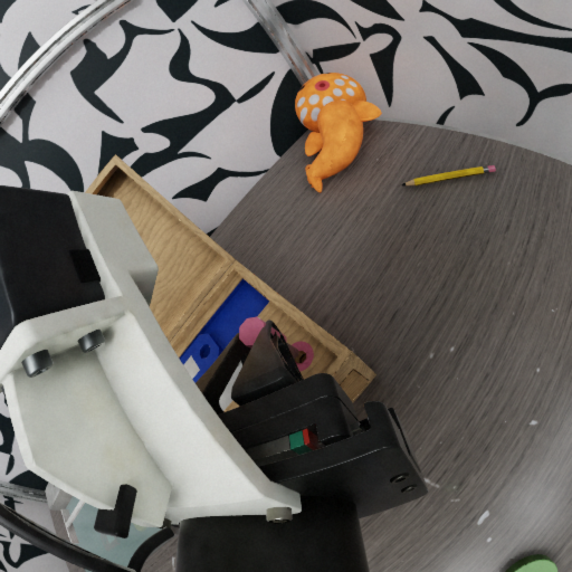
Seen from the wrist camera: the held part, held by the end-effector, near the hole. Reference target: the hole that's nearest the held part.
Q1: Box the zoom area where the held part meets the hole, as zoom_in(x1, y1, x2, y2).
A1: zoom_in(230, 290, 350, 410)
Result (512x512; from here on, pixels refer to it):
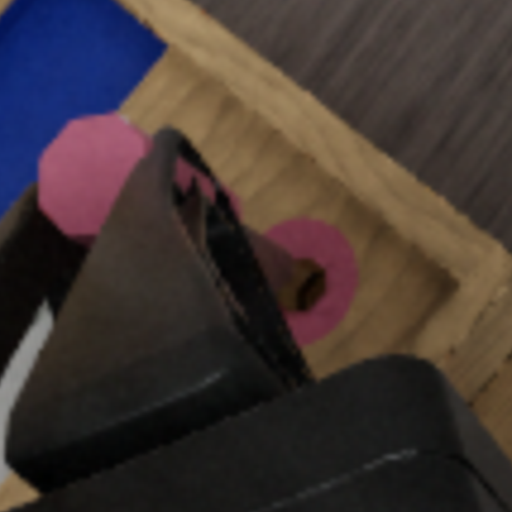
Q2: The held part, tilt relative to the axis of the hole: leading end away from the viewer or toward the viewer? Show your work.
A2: Leading end at x=279, y=271
50 mm back along its center line: x=130, y=195
If it were straight, that would be at x=105, y=169
The difference has a component of 33.6 px toward the viewer
At about 6.02 px/mm, that's 33.6 / 6.02 = 5.6 mm
Its tail end leans asin(5.6 / 50) = 6° that way, so its leading end points away from the viewer
Final answer: Away
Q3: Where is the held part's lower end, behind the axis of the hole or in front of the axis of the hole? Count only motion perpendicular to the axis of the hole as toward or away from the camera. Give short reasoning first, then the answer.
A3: Leading end at x=279, y=271, hole at x=295, y=282
Gap along the axis ≈ 1.1 mm
Pushed straight in, it lands at x=282, y=273
Its miss has a component of 15.0 px away from the viewer
Scale that way ≈ 5.29 px/mm
Offset = 15.0 / 5.29 = 2.8 mm
Final answer: Behind
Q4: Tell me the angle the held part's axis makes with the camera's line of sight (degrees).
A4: 25 degrees
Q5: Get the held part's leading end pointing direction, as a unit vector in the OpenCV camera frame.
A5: [0.40, 0.40, 0.82]
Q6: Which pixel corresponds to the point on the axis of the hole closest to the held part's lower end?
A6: x=292, y=280
